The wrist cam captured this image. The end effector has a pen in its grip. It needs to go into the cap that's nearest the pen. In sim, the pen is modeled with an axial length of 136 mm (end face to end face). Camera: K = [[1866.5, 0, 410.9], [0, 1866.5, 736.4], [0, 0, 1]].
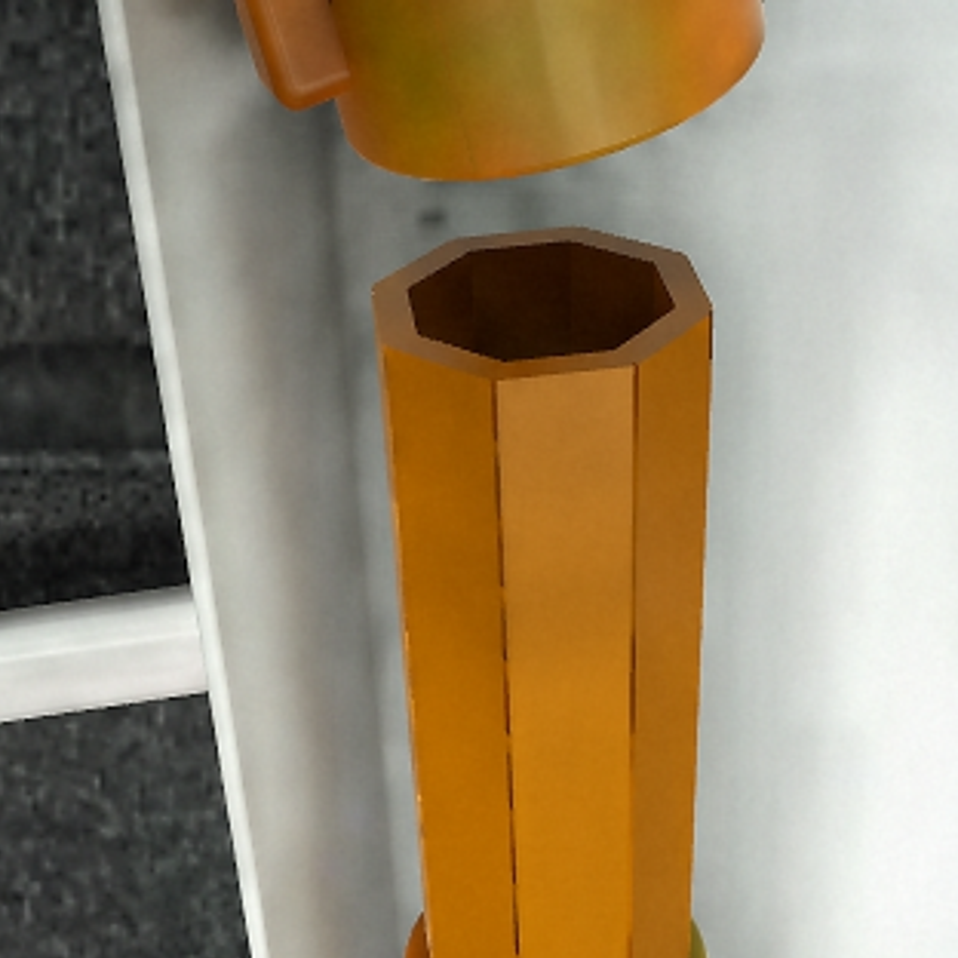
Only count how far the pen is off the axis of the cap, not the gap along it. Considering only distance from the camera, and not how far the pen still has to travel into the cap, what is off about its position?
It is too close to the camera
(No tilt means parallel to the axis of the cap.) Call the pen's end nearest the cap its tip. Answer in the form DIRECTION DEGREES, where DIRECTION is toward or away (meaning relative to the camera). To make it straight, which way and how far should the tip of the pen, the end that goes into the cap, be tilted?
toward 1.7
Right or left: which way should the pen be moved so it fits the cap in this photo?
right
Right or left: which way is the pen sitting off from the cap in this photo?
left
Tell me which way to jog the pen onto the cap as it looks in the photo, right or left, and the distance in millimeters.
Right, 2 millimeters
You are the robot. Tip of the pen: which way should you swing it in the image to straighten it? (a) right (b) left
b
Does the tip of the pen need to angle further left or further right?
Further left
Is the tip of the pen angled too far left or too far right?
Too far right
